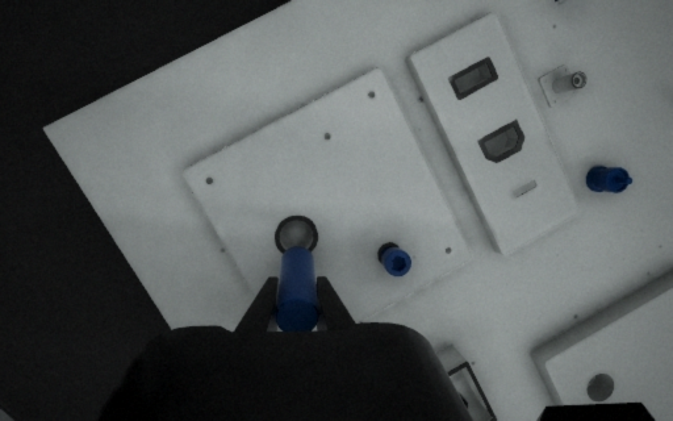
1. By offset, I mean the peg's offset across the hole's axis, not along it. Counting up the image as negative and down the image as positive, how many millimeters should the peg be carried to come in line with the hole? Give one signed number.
-11 mm
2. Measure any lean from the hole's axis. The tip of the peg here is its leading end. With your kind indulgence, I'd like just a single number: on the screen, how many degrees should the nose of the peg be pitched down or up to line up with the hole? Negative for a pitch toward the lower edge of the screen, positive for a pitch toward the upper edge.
-11°
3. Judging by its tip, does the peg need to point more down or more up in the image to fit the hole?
down
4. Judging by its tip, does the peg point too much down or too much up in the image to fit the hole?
up
